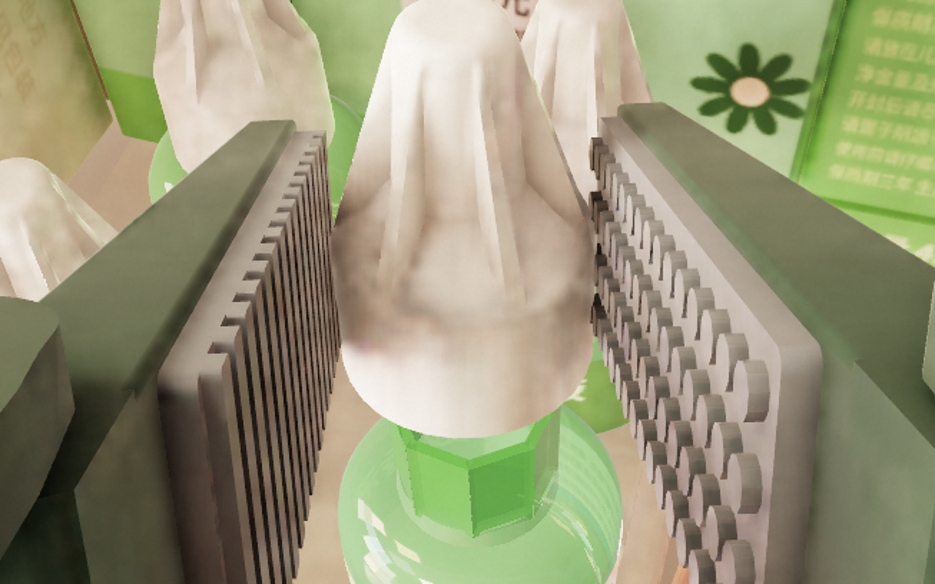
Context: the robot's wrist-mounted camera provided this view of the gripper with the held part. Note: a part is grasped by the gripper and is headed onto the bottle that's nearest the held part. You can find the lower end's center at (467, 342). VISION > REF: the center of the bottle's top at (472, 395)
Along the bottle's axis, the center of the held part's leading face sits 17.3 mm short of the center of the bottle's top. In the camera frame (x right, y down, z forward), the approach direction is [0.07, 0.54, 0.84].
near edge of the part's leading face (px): (473, 440)
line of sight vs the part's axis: 43°

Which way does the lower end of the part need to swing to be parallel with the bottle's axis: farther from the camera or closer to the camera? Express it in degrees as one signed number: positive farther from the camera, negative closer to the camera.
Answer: 5

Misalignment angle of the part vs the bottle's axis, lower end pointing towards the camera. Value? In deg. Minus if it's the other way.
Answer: 5
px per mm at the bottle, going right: 8.2
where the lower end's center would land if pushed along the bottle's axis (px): (472, 431)
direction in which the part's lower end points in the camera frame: [0.06, 0.61, 0.79]

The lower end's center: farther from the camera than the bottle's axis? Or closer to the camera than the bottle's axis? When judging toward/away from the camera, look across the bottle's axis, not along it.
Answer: closer

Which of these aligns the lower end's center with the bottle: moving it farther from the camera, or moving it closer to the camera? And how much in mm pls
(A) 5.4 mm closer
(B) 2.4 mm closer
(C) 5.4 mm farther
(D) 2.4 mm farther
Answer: C
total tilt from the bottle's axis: 5°
